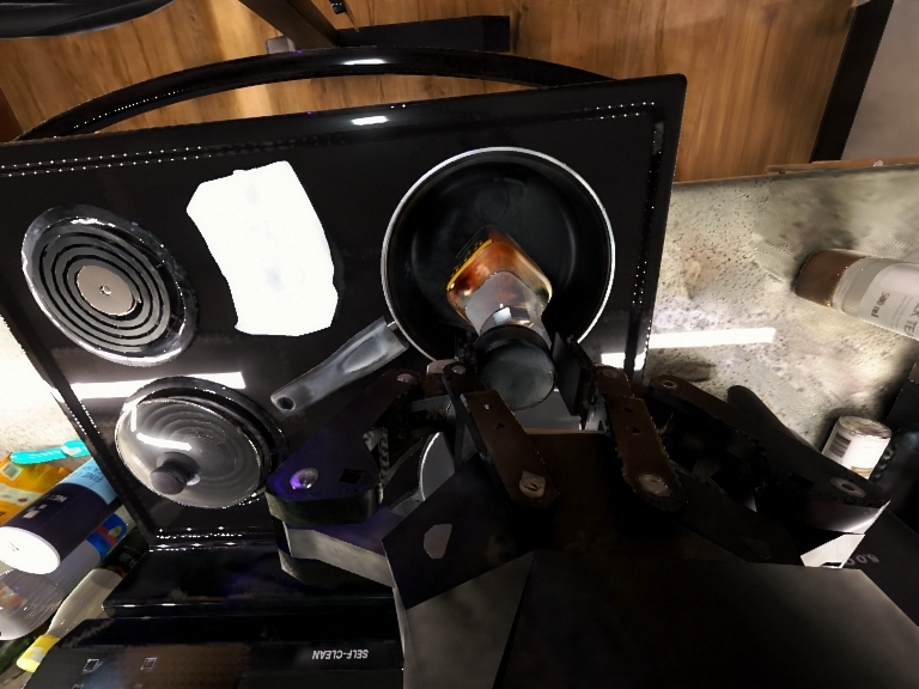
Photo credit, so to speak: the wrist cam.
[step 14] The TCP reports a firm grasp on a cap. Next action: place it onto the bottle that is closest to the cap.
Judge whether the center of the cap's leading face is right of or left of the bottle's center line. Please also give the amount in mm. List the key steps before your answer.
Leading end at (510, 358), bottle at (516, 348)
Gap along the axis ≈ 5.9 mm
Pushed straight on, it lands at (509, 353)
Its miss has a component of 8.4 px left
Scale that way ≈ 2.0 px/mm
Offset = 8.4 / 2.0 = 4.2 mm
So: Left, 4.2 mm
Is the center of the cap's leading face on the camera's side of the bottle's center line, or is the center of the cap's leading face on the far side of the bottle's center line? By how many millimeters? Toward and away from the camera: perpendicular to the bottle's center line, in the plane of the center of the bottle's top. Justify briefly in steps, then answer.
Leading end at (510, 358), bottle at (516, 348)
Gap along the axis ≈ 5.9 mm
Pushed straight on, it lands at (509, 353)
Its miss has a component of 2.9 px away from the camera
Scale that way ≈ 1.77 px/mm
Offset = 2.9 / 1.77 = 1.6 mm
So: Far side, 1.6 mm
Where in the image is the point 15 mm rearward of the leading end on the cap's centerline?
(514, 374)
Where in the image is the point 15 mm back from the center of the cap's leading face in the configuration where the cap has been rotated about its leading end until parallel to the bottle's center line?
(513, 374)
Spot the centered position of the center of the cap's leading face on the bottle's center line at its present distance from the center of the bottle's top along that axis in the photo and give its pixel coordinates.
(517, 354)
